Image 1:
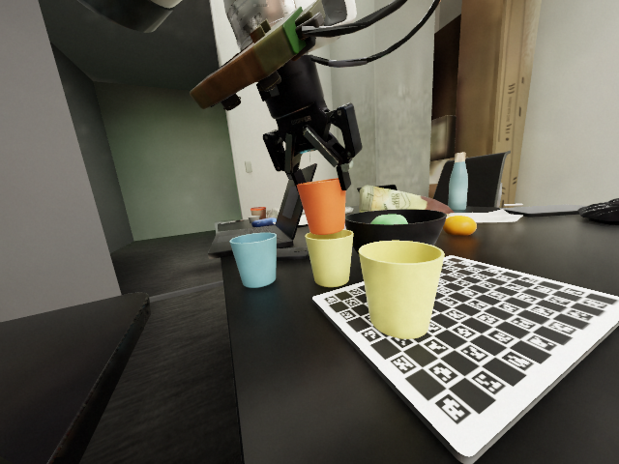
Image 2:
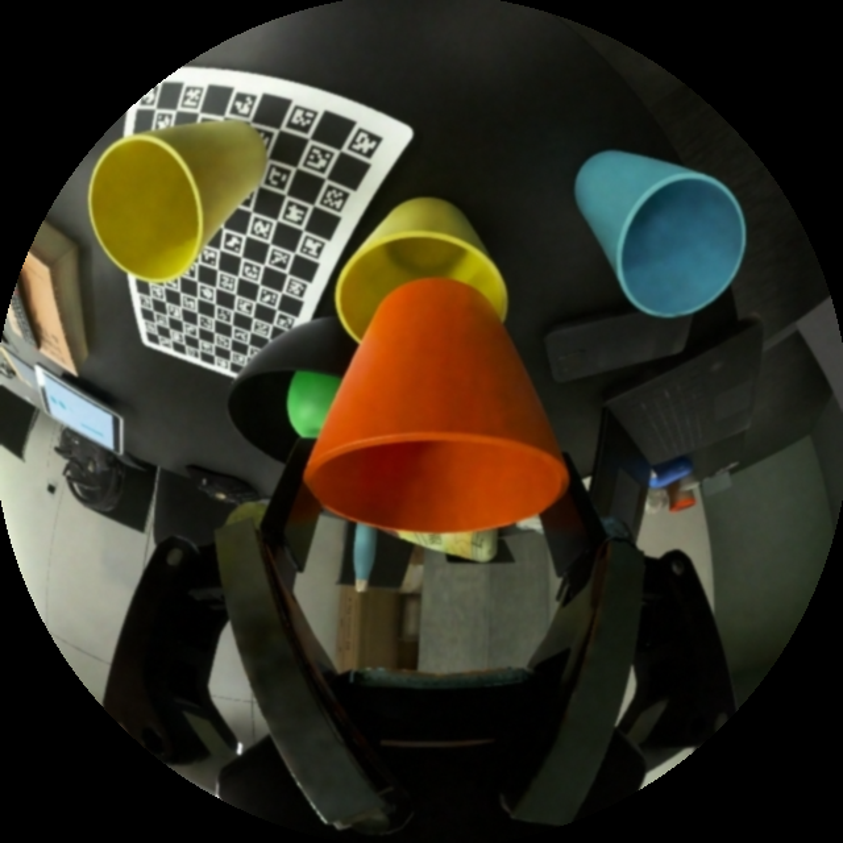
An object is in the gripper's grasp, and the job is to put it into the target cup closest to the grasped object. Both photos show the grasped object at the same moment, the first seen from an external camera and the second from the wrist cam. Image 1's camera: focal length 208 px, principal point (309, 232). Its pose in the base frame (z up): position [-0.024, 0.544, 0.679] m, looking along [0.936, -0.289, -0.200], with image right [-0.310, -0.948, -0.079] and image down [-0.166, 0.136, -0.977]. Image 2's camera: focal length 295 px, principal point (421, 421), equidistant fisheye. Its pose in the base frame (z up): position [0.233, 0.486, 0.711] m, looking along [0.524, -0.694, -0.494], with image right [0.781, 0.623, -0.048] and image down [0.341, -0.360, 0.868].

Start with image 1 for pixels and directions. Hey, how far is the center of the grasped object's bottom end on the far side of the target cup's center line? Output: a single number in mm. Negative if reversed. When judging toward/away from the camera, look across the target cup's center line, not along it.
11.2
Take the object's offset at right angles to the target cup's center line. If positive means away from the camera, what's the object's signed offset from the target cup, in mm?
+11.2 mm
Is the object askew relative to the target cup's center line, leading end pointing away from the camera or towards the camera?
away
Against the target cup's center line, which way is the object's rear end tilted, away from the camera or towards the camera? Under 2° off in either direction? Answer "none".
towards
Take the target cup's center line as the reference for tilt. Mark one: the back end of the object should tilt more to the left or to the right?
right
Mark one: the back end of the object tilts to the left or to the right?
left
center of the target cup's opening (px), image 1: (328, 233)
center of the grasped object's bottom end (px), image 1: (327, 230)
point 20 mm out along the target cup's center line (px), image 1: (328, 221)
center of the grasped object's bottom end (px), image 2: (436, 331)
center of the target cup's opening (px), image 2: (420, 310)
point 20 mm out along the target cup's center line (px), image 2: (418, 341)
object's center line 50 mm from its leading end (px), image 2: (436, 420)
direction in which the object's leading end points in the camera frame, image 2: [0.03, -0.82, 0.57]
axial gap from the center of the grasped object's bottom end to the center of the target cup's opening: 4.3 mm
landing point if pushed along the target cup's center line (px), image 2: (436, 325)
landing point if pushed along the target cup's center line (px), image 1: (327, 232)
